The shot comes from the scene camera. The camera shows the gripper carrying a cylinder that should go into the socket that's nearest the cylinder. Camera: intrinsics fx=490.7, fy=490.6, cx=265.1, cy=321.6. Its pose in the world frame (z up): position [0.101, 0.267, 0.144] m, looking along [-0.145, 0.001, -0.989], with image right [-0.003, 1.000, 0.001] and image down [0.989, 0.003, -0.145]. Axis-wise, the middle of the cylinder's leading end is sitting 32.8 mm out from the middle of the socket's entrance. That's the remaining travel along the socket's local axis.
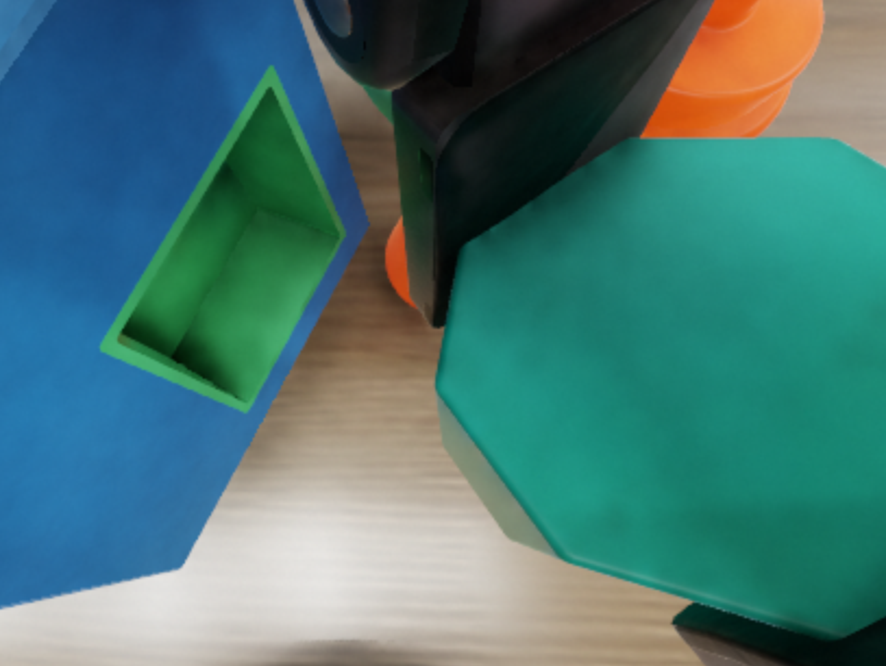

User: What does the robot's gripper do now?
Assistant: Swing the cylinder's tail end 14° down in the image and 5° toward the camera, pivoting on its leading end. Move the cylinder 0.8 mm up in the image and 2.7 mm away from the camera. Then push it straight in.
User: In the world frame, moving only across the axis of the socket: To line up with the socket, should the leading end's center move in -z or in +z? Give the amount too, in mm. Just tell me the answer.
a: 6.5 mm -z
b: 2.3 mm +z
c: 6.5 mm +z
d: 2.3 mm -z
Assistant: d
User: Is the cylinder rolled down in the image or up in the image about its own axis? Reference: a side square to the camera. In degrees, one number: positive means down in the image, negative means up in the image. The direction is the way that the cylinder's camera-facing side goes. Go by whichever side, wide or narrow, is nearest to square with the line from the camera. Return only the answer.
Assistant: -16
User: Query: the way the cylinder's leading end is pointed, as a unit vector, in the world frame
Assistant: [-0.20, -0.90, -0.38]
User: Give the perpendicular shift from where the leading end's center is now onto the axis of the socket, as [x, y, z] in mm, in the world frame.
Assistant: [-0.7, 1.6, -2.3]
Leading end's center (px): (449, 363)
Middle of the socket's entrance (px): (256, 275)
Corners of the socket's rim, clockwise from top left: (270, 83), (340, 236), (247, 404), (114, 341)
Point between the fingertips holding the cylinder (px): (603, 406)
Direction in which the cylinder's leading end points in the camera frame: [-0.90, -0.15, 0.40]
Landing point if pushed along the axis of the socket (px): (246, 276)
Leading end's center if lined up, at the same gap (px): (454, 359)
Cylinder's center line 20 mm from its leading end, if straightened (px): (630, 442)
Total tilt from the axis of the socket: 15°
